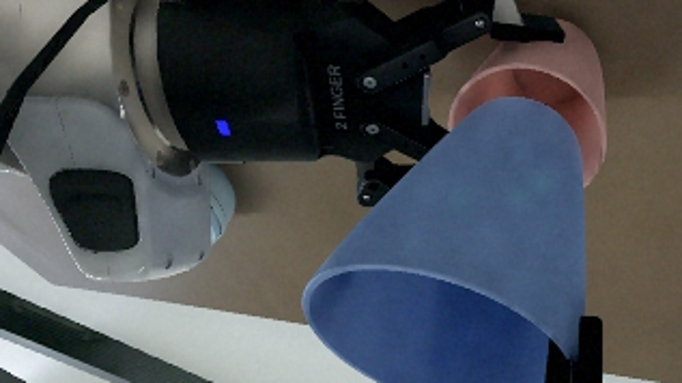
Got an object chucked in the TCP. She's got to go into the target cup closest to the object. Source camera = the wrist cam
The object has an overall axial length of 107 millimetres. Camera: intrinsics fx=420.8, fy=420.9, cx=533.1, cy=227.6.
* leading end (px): x=521, y=150
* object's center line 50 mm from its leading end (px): x=492, y=224
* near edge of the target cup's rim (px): x=549, y=73
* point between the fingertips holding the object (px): x=577, y=332
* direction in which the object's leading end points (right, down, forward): [0.21, -0.70, 0.69]
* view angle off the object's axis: 37.2°
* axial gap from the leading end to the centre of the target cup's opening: 14 mm
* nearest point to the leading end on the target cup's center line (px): x=520, y=158
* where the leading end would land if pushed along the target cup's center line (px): x=526, y=134
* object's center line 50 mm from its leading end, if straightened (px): x=496, y=222

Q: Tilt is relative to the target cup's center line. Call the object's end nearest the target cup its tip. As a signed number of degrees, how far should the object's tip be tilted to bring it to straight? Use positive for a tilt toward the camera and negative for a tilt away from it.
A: -1.9°

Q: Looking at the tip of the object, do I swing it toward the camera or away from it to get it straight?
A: Away

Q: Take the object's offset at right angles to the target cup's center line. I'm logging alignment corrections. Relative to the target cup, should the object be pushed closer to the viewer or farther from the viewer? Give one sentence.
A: It should be pushed farther from the viewer.

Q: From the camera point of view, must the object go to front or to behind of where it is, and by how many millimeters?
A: To behind, 5 mm
